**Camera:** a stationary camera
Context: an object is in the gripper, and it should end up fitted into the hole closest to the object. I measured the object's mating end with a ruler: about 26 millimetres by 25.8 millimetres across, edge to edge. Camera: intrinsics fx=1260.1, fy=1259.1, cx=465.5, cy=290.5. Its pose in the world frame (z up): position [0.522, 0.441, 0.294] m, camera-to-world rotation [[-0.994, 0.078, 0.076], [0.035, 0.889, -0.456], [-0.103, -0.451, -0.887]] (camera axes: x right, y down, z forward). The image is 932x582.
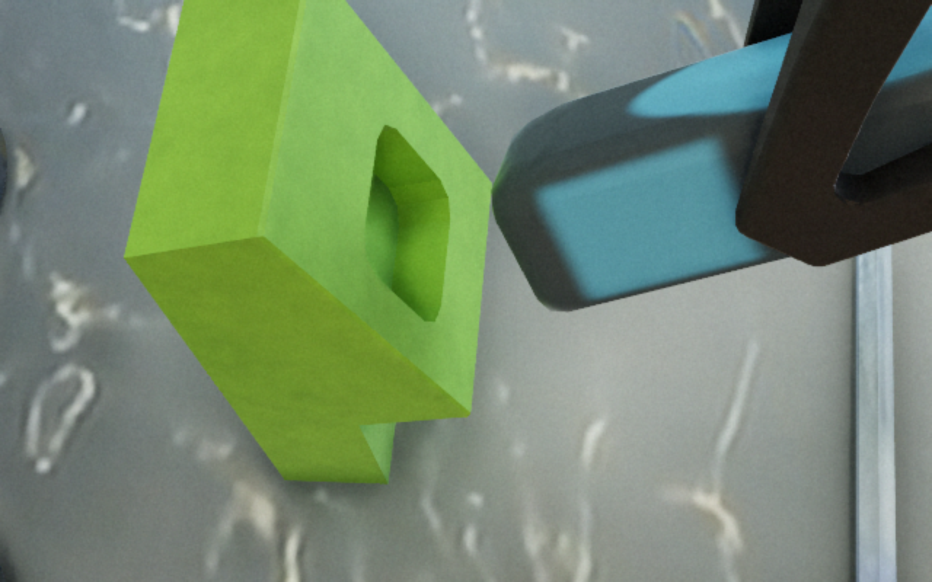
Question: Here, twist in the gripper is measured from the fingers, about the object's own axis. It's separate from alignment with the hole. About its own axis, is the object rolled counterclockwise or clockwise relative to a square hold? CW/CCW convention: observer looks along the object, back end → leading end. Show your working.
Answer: Across its leading end, its midline runs from (493, 164) to (549, 274)
Square in the fingers, that would run from (491, 172) to (551, 265)
So it's rolled about 11° clockwise
So: clockwise
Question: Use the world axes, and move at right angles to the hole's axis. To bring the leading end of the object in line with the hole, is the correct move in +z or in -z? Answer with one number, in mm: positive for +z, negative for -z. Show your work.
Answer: Move down in the image ≈ -2.0 mm, along [-0.07, 0.86, -0.51]
Move away from the camera ≈ -1.3 mm, along [-0.34, -0.50, -0.80]
z: -2.0 × -0.51 + -1.3 × -0.8 = 2.1 mm
So: 2.1
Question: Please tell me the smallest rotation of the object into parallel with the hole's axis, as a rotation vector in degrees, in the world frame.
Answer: [-2, -4, -5]
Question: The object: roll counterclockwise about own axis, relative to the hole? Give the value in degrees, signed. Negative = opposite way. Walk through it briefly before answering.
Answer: Across its leading end, its midline runs from (493, 164) to (549, 274)
Matched to the hole, that would run from (489, 187) to (552, 251)
So it's rolled about 27° clockwise
So: -27
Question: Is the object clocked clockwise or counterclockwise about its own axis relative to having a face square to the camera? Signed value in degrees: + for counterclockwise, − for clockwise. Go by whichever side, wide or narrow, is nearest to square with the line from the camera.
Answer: 28
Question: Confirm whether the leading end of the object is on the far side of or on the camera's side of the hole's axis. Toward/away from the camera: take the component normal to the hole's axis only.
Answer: far side
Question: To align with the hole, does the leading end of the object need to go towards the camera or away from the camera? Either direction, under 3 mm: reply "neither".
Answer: neither
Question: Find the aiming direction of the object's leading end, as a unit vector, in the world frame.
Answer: [0.92, -0.03, -0.39]
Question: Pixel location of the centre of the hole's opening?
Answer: (410, 225)
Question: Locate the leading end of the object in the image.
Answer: (522, 220)
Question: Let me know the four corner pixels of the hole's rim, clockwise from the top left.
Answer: (381, 111), (453, 194), (438, 333), (360, 261)
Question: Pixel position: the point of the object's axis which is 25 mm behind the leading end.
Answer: (672, 178)
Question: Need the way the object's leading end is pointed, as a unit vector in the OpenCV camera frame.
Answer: [-0.87, 0.23, 0.43]
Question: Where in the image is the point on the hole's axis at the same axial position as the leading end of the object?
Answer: (517, 208)
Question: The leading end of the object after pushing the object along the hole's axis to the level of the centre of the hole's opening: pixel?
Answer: (415, 236)
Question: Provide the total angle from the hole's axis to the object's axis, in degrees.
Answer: 7
